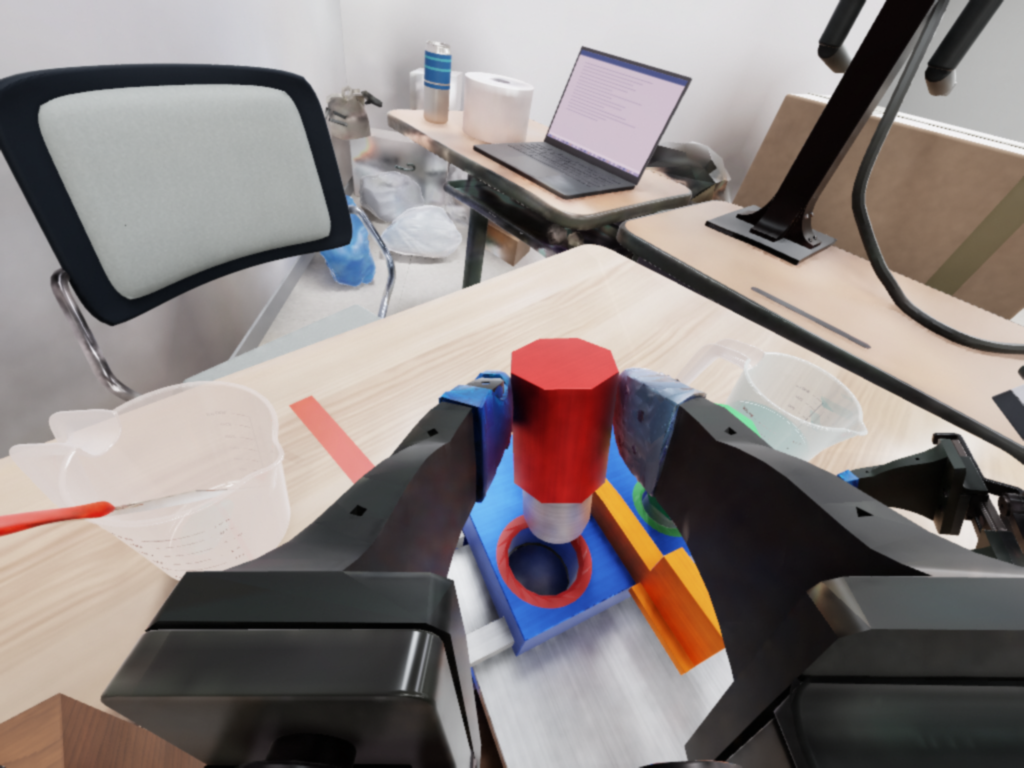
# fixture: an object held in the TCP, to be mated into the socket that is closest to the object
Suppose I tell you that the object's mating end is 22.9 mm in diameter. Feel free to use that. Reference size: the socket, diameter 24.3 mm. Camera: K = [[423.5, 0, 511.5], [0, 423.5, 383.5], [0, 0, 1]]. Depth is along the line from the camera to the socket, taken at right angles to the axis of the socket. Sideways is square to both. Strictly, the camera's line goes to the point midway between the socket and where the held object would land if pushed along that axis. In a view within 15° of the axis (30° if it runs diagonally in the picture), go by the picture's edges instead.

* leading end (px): (555,519)
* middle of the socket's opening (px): (544,556)
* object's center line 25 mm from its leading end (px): (558,466)
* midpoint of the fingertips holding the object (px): (559,373)
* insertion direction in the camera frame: [-0.16, 0.73, 0.67]
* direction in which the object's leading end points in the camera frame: [0.03, 0.84, 0.53]
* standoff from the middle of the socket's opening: 5.4 mm
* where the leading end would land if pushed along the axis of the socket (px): (552,527)
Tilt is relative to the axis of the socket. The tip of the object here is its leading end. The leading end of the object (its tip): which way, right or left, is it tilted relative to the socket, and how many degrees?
Right, 14°
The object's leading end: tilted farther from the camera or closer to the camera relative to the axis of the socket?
closer
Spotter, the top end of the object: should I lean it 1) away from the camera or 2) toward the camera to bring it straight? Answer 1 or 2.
2
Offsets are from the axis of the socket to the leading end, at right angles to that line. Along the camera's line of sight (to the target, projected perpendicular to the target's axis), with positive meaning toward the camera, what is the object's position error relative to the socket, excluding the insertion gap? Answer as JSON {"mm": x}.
{"mm": -11.3}
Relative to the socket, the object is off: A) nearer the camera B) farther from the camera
B
